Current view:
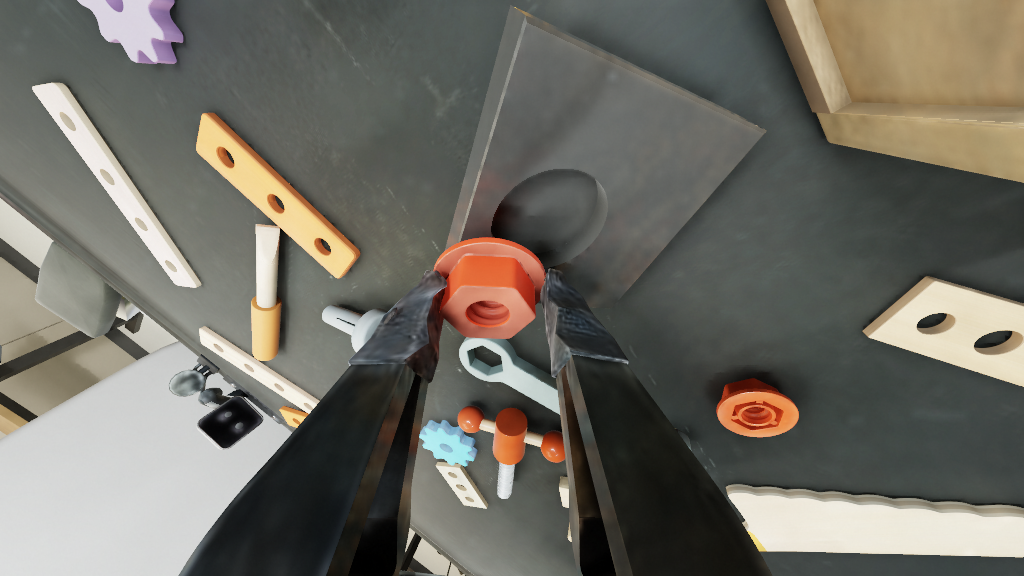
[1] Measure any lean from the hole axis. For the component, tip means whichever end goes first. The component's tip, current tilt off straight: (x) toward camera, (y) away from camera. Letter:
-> y

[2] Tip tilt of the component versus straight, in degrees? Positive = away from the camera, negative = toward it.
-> +3°

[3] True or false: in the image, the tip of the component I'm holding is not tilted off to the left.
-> True

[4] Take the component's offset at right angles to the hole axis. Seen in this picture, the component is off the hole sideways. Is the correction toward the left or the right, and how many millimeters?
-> Toward the right, 23.2 mm

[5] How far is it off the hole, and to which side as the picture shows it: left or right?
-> 23.2 mm to the left

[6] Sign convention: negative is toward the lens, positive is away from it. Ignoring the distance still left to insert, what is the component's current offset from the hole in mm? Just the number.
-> 4.1

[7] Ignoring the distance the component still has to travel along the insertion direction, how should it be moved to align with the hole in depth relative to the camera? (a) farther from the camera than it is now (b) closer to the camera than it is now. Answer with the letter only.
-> b
